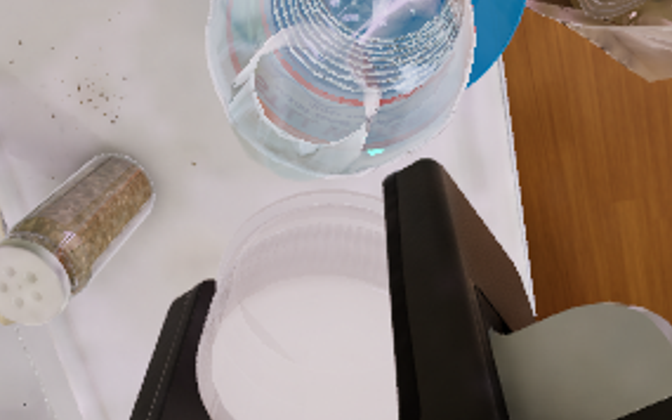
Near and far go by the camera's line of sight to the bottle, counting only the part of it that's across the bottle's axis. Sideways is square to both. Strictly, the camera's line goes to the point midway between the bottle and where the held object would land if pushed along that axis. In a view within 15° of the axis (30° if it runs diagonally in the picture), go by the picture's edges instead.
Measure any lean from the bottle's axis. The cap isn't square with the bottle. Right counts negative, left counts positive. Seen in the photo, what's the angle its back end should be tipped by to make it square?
6°

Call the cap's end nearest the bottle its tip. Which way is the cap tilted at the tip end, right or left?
Left

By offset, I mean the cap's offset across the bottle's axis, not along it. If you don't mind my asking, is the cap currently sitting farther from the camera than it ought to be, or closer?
farther

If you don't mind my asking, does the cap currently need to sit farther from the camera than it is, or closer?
closer

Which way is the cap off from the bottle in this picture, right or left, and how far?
Right, 14.1 mm

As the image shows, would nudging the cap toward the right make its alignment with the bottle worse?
Yes

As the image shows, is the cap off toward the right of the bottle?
Yes
